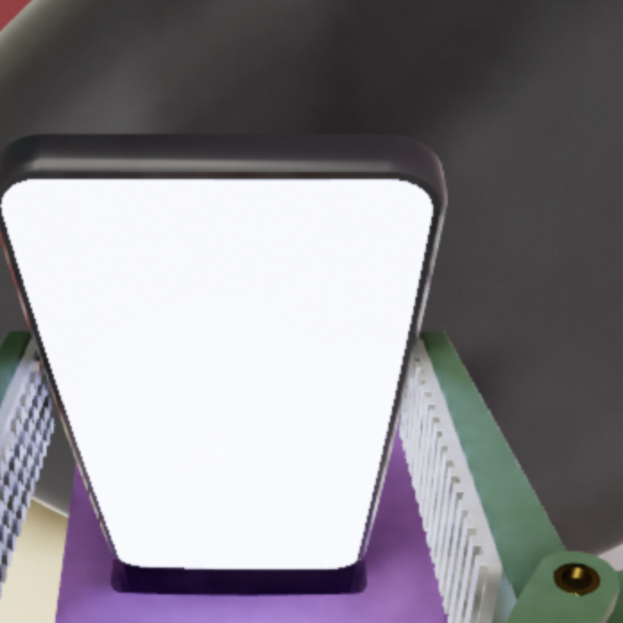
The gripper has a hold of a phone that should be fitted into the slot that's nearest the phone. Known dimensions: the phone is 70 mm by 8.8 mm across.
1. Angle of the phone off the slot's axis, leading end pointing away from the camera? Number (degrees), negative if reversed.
+6
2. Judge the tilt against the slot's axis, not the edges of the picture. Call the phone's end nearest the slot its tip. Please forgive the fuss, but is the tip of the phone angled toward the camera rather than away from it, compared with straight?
No
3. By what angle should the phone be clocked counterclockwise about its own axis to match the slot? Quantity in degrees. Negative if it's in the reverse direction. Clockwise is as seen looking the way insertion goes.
0
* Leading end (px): (238, 558)
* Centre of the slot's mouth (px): (238, 574)
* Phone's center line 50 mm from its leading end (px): (233, 485)
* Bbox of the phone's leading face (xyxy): [132, 544, 345, 571]
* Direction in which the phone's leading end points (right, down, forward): [0.01, 0.72, 0.70]
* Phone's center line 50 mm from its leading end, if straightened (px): (233, 466)
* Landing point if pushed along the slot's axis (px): (239, 575)
